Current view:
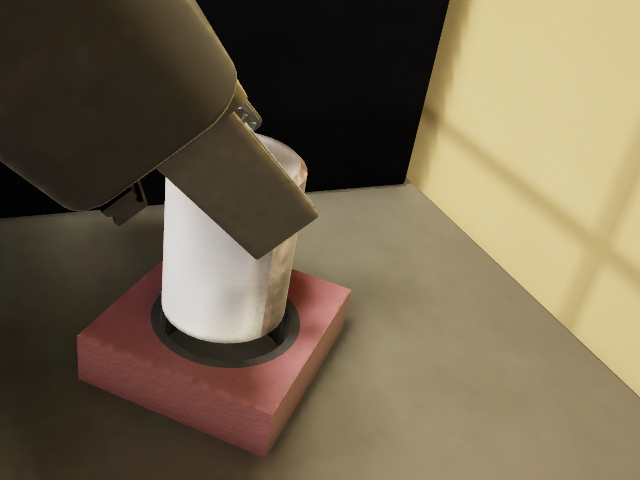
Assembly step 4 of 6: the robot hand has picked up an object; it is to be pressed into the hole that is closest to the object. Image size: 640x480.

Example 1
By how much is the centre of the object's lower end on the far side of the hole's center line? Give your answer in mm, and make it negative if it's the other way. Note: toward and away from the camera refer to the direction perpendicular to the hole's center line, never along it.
+5.5
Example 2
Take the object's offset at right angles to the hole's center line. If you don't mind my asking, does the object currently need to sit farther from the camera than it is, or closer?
closer
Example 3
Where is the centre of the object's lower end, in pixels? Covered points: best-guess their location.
(223, 305)
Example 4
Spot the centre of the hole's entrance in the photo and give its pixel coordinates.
(226, 316)
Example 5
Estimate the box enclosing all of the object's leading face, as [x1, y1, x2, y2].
[161, 269, 284, 345]
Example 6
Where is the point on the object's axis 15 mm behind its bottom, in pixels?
(227, 271)
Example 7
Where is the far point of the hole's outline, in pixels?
(230, 278)
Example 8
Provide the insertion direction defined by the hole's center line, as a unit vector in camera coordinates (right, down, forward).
[-0.15, 0.84, 0.53]
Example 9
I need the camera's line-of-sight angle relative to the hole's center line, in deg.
51 degrees
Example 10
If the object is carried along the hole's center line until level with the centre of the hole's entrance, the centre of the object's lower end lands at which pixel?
(223, 306)
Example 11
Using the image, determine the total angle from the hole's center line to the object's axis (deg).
0 degrees
